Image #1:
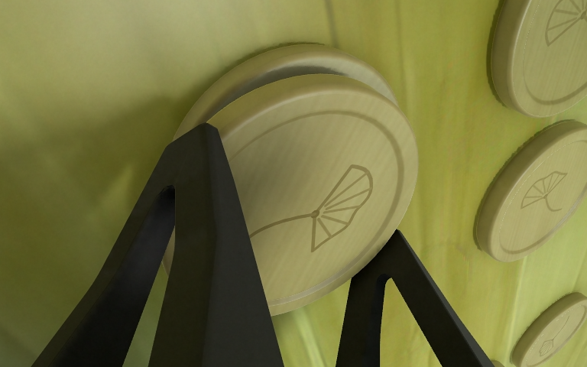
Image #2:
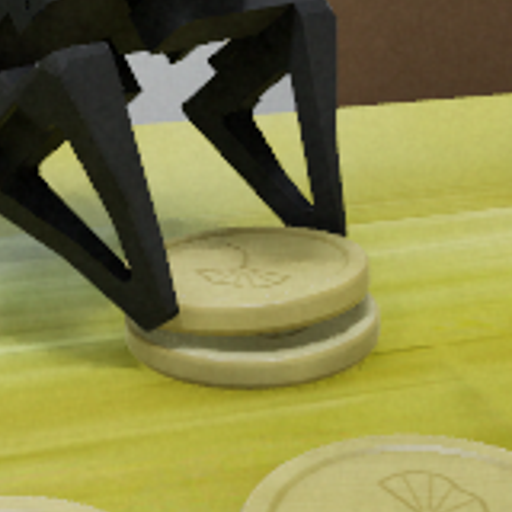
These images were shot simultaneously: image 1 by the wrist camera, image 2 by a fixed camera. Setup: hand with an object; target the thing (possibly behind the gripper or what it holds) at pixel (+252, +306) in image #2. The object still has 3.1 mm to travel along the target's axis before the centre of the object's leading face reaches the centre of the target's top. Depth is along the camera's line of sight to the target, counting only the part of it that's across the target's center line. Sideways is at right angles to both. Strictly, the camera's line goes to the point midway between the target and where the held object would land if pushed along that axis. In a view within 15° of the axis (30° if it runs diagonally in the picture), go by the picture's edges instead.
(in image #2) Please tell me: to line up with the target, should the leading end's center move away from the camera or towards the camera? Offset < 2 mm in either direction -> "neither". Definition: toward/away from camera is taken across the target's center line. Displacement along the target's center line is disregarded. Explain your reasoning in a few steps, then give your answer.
Image #2: leading end at [244, 290], target at [252, 306]
Image #1: leading end at [290, 200], target at [300, 183]
Let g be the gap along the axis, d the offset away from image #2's camera, and s the offset to the right in image #2
s ≈ -2.2 mm
In image #2 it looks 4.9 mm out along the axis: 0.92 g + 0.38 d = 4.9
In image #1 it looks -5.5 mm across the axis (right is positive): -0.81 d + 0.59 s = -5.5
Solving: g = 3.2 mm, d = 5.2 mm
Final answer: Towards
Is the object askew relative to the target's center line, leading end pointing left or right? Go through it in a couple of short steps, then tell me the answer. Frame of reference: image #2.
Leading end at [244, 290]
10 mm back along its center line: [242, 259]
If it were straight, that would be at [243, 259]
The difference has a component of 1.3 px left
At about 3.27 px/mm, that's 1.3 / 3.27 = 0.4 mm
Its tail end leans asin(0.4 / 10) = 2° that way, so its leading end points right
Final answer: Right
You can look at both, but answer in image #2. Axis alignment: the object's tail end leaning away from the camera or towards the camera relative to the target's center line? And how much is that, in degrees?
Away, 2 degrees
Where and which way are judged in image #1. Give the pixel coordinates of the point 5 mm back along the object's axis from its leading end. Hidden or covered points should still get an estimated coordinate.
[298, 210]
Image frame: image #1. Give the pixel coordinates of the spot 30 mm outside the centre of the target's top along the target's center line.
[360, 245]
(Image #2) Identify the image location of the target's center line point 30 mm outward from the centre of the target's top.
[250, 211]
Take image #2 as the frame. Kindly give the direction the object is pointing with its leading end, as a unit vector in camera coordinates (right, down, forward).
[0.06, 0.98, 0.20]
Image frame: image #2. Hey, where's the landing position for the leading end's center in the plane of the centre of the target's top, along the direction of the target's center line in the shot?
[244, 299]
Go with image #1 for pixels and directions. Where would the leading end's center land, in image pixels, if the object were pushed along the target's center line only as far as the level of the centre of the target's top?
[285, 194]
